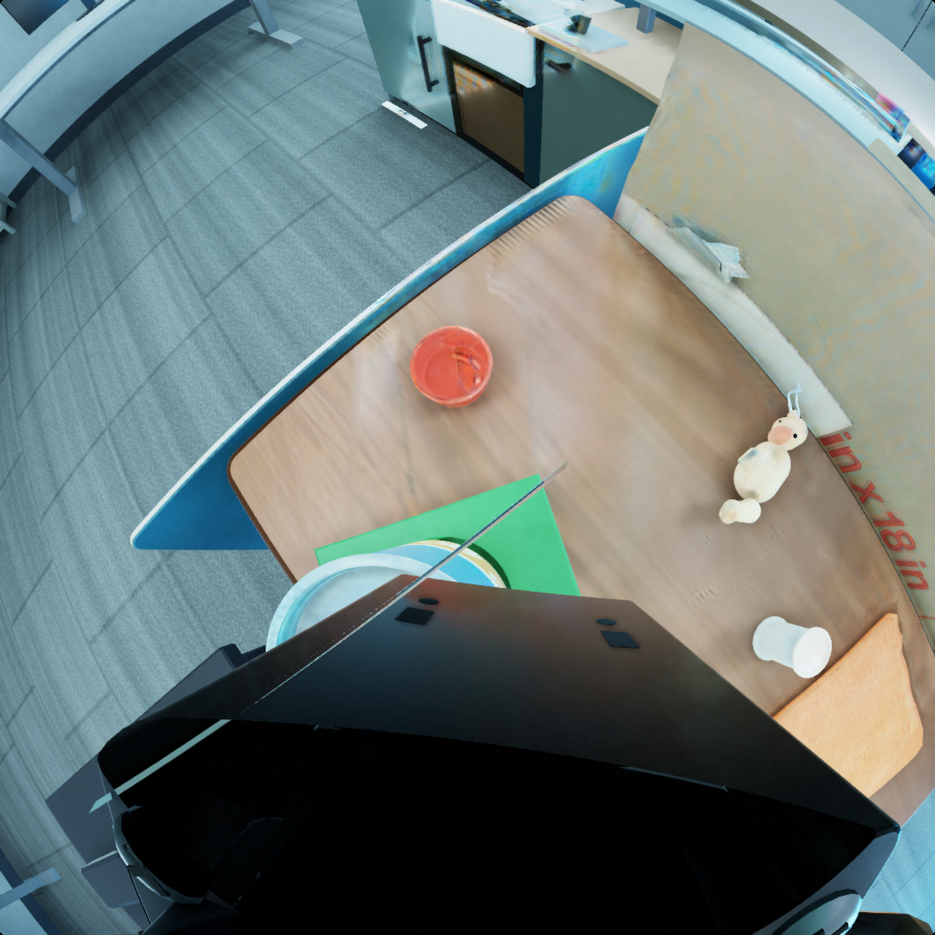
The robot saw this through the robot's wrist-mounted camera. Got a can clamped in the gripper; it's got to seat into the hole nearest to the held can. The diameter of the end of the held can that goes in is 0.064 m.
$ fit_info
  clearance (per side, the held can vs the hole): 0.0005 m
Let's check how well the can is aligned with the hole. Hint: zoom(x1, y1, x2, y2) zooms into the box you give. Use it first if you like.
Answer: zoom(350, 500, 640, 790)
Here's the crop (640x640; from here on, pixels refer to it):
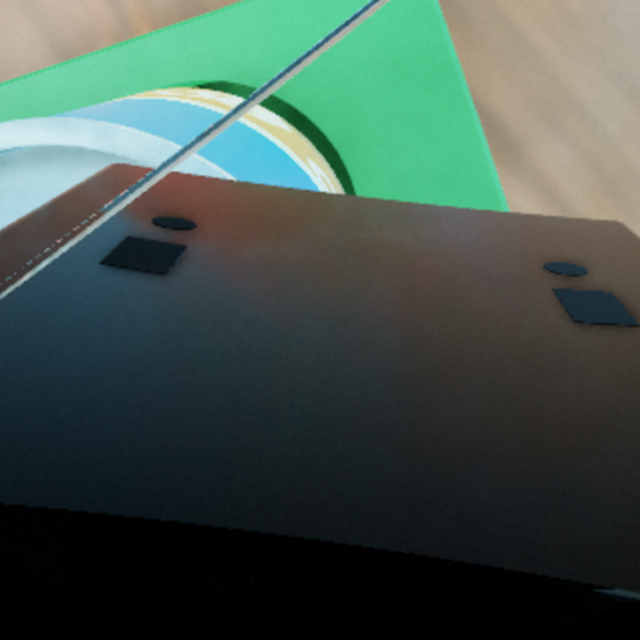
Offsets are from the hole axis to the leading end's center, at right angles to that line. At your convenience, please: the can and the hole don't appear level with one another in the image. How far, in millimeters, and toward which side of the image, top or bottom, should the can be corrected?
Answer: Toward the top, 1.0 mm
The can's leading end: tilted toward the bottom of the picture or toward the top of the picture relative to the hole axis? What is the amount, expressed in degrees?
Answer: 3° up
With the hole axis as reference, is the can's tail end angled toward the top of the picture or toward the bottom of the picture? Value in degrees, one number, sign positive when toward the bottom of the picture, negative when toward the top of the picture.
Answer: 3
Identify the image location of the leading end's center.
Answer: [186, 257]
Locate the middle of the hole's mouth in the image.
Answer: [208, 231]
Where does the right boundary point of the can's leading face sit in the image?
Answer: [358, 260]
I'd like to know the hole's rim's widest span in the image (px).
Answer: 301
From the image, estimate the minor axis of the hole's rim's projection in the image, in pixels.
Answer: 291
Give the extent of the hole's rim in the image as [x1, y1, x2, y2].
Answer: [62, 80, 360, 375]
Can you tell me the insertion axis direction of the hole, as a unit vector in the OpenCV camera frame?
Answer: [0.10, 0.16, 0.98]
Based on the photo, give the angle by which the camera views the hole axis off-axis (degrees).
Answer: 12
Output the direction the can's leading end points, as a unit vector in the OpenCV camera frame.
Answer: [0.10, 0.10, 0.99]
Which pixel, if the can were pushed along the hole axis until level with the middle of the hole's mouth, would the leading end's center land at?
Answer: [208, 235]
